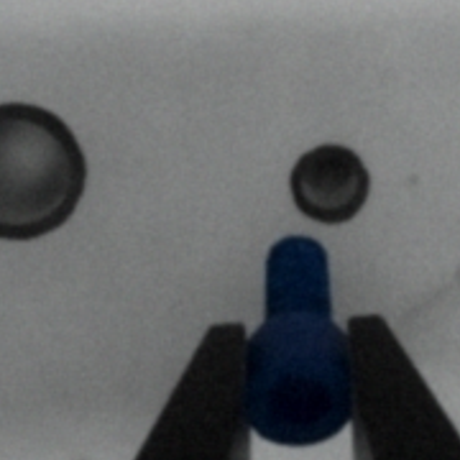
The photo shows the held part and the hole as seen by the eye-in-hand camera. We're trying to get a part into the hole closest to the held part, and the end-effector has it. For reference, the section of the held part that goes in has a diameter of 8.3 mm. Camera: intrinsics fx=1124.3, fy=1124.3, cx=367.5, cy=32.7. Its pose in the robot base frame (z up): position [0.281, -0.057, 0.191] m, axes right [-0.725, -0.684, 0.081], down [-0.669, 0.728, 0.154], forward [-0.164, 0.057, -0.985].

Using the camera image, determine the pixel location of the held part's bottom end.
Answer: (296, 259)

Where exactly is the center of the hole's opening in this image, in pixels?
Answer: (329, 184)

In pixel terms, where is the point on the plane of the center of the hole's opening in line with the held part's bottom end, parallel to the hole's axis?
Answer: (293, 196)

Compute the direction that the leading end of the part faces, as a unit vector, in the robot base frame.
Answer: [0.15, -0.16, -0.98]

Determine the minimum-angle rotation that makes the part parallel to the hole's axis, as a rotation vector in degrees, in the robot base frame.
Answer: [9, 9, 0]

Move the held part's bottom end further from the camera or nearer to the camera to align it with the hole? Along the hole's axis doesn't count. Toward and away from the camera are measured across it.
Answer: nearer

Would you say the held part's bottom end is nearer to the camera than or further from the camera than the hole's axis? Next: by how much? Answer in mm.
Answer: further, 1.3 mm

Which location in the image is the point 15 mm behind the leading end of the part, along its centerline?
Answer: (298, 326)

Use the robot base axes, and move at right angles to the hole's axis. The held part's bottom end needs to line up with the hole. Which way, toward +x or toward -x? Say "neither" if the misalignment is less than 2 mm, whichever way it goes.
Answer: -x

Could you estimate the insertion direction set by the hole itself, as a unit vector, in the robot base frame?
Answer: [0.00, 0.00, -1.00]

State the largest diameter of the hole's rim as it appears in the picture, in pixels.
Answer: 55 px

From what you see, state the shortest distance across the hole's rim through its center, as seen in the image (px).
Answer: 53 px

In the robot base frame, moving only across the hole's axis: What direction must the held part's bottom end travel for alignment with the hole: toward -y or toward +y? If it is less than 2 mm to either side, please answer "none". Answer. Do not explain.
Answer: -y

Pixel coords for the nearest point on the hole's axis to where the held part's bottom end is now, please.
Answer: (339, 244)

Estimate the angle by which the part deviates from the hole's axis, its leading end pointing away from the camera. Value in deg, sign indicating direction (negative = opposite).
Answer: -13

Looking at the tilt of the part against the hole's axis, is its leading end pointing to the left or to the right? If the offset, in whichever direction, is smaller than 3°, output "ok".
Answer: ok

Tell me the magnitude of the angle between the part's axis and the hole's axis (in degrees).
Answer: 13°
